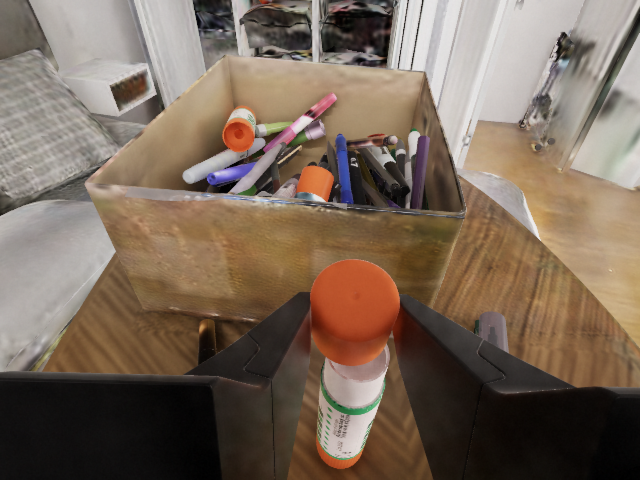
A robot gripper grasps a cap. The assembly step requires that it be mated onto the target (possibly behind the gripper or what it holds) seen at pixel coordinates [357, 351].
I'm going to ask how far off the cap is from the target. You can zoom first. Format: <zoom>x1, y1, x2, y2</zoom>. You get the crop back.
<zoom>260, 220, 440, 400</zoom>
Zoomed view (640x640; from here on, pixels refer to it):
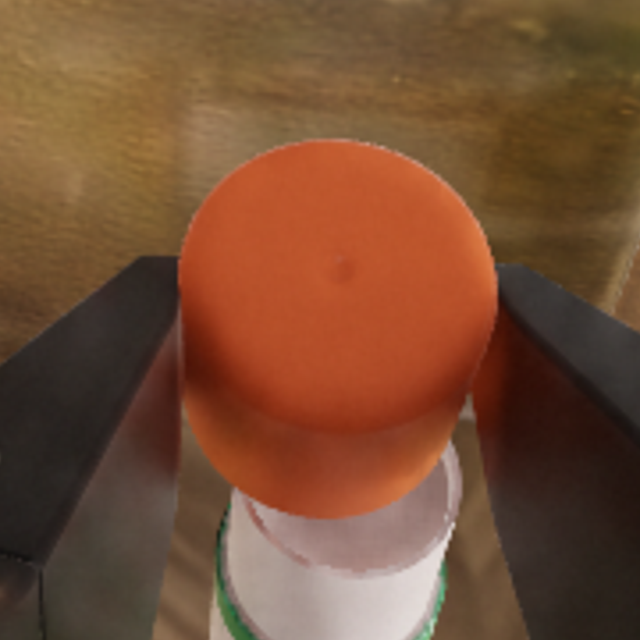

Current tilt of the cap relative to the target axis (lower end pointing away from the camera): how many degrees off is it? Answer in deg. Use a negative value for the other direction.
+12

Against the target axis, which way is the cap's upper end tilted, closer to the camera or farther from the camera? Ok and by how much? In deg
closer, 12°

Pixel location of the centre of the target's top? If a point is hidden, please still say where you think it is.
(348, 468)

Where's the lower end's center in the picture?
(319, 379)

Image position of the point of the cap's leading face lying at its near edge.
(293, 516)

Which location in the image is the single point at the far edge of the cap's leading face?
(343, 259)

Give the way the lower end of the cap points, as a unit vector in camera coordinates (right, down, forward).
[0.01, 0.58, 0.81]

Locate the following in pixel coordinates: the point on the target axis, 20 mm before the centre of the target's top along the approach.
(371, 355)

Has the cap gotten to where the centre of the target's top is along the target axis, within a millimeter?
no

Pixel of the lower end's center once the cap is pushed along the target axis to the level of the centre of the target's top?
(306, 459)

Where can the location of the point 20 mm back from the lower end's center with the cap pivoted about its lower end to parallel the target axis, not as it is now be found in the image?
(341, 244)
